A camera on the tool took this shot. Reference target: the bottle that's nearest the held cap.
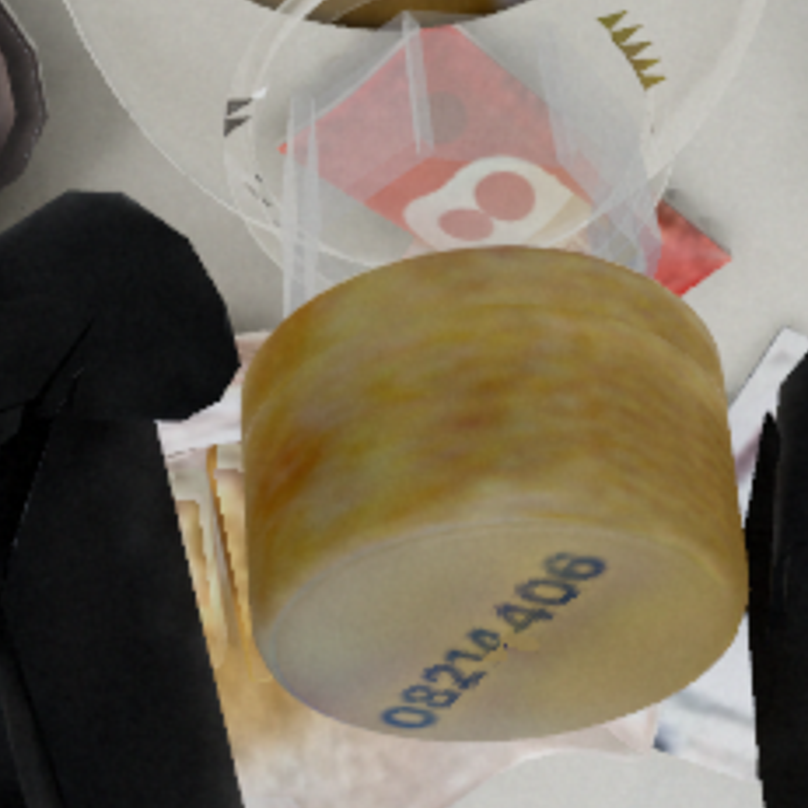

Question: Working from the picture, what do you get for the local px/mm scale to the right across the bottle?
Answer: 16.3

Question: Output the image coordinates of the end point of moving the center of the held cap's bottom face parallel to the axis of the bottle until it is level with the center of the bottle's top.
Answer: [473, 332]

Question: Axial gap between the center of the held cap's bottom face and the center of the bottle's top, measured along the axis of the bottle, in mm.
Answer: 6 mm

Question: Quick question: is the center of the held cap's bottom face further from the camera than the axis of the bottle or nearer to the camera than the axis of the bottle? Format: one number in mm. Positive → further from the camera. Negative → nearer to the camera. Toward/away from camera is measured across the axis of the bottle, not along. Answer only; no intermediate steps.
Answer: 3

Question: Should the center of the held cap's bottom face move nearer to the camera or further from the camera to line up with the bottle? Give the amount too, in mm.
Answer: nearer, 3 mm

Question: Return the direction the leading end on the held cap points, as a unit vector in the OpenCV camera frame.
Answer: [-0.06, -0.87, 0.48]

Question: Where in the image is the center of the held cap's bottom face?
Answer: [480, 395]

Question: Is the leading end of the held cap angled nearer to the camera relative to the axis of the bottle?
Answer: yes

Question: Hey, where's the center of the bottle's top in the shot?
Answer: [472, 293]
